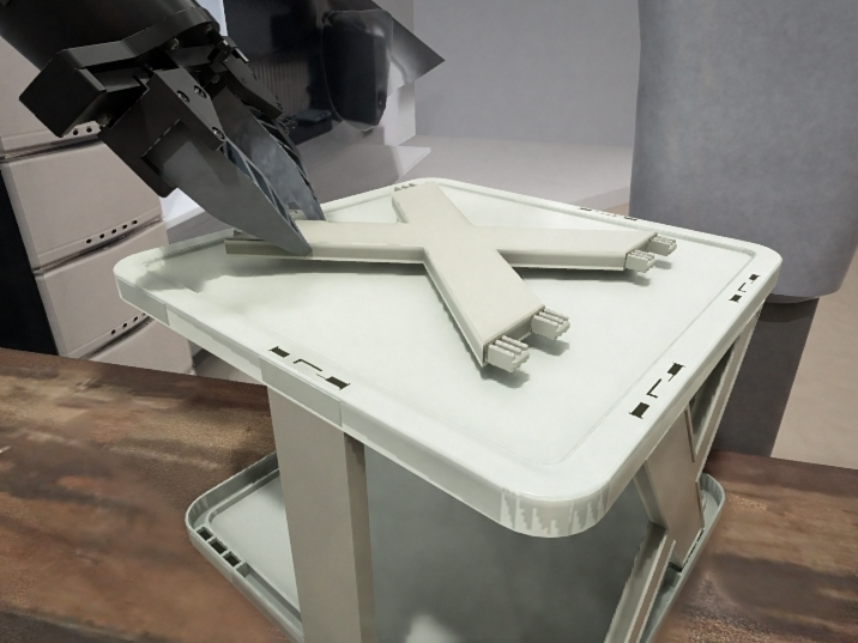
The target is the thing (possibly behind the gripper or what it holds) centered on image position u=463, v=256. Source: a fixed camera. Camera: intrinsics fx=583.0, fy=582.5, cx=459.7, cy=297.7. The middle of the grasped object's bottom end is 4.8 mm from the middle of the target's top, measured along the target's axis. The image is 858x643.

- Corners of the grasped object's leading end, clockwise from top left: (214, 251), (421, 191), (675, 253), (508, 379)
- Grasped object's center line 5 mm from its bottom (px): (450, 242)
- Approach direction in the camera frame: [-0.02, 0.90, 0.43]
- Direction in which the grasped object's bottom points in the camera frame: [-0.02, 0.90, 0.43]
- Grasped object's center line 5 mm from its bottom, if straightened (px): (449, 242)
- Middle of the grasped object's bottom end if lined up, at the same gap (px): (463, 247)
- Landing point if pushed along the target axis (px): (449, 261)
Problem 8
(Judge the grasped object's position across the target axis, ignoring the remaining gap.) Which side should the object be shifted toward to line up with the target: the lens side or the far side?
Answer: the far side
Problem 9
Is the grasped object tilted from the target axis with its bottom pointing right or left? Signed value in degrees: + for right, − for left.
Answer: 0
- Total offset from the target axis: 10.0 mm
